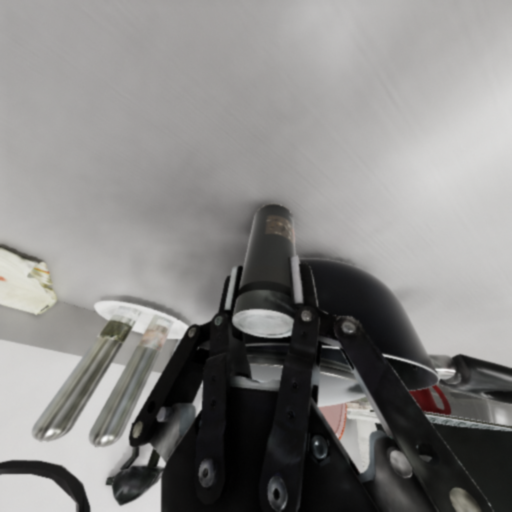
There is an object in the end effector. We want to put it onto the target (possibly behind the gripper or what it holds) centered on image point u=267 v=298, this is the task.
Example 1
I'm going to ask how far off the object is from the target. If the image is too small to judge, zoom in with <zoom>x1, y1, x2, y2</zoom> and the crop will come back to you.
<zoom>200, 240, 320, 360</zoom>
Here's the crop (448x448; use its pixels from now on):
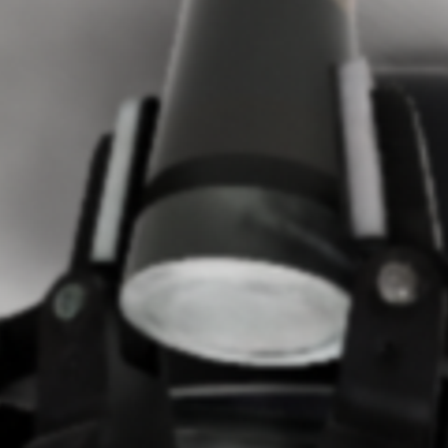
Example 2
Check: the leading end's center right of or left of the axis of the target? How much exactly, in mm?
0.1 mm left
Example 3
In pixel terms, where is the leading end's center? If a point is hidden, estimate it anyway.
x=247, y=248
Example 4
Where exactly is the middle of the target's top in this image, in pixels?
x=250, y=217
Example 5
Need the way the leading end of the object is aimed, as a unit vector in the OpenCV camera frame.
[0.12, -0.73, 0.68]
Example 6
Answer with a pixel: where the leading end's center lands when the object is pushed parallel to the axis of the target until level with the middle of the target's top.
x=249, y=222
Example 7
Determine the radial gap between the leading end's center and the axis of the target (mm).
1.9
